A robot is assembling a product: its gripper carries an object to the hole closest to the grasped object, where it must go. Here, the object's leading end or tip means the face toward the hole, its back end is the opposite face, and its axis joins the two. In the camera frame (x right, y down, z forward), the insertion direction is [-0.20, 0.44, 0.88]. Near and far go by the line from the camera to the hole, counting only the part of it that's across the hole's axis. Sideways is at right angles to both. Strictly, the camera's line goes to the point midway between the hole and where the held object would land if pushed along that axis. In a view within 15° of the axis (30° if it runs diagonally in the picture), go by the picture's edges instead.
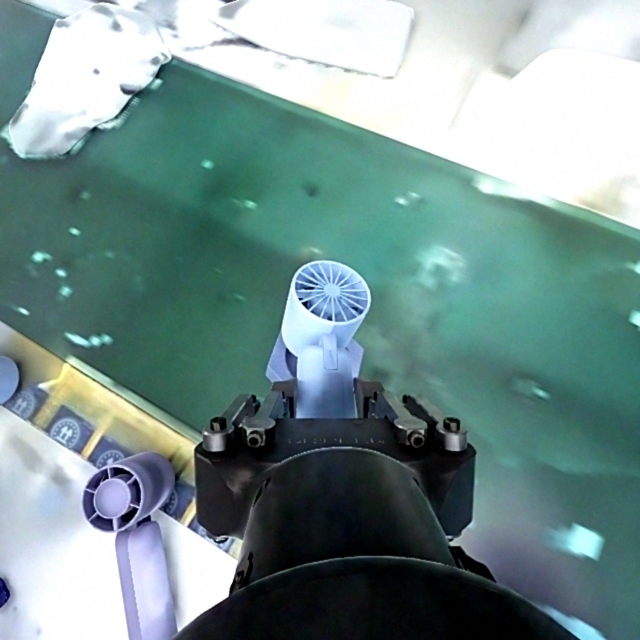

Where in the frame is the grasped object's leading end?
[314, 334]
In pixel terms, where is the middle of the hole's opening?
[318, 357]
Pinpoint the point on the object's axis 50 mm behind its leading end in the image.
[330, 295]
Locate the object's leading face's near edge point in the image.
[300, 359]
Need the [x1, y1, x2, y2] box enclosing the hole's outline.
[285, 327, 349, 389]
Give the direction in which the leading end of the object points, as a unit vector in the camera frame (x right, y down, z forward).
[-0.23, 0.56, 0.80]
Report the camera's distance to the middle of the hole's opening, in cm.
30.8 cm
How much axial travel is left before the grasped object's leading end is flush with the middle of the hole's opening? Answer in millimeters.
32 mm
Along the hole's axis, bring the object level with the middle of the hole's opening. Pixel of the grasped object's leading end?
[307, 349]
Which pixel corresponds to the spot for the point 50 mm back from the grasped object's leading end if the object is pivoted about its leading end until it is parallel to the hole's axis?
[328, 303]
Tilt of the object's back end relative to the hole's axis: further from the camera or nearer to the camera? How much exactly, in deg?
Further, 8 deg
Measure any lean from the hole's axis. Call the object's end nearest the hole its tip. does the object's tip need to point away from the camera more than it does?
yes
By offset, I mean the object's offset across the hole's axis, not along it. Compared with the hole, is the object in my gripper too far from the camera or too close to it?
It's too far from the camera.
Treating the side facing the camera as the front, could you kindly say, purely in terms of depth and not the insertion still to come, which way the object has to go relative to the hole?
Toward the front
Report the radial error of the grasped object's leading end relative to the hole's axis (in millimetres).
11 mm
